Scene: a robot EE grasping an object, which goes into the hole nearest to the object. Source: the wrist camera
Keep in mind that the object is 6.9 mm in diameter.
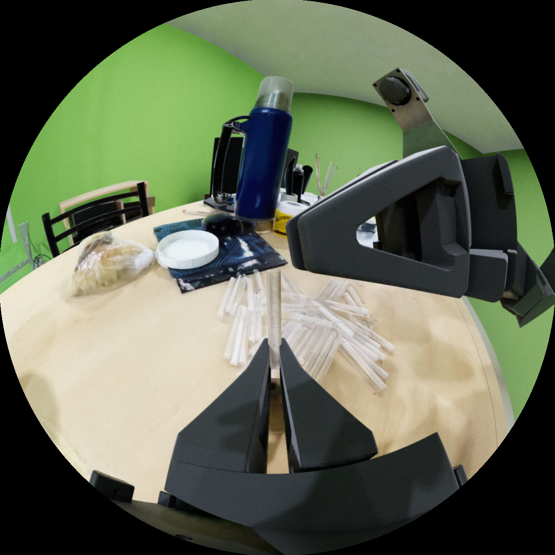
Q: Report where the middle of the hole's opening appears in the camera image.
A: [269, 386]
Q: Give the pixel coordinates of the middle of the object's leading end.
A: [275, 366]
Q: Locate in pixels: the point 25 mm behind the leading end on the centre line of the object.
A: [274, 327]
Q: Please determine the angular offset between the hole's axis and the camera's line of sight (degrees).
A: 47.6
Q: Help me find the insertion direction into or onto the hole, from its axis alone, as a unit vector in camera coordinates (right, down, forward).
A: [-0.01, 0.99, 0.17]
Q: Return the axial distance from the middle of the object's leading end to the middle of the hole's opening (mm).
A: 15.2
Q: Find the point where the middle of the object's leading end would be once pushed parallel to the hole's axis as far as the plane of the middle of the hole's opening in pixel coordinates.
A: [275, 386]
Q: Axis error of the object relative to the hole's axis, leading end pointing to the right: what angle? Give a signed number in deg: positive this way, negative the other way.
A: +1.4
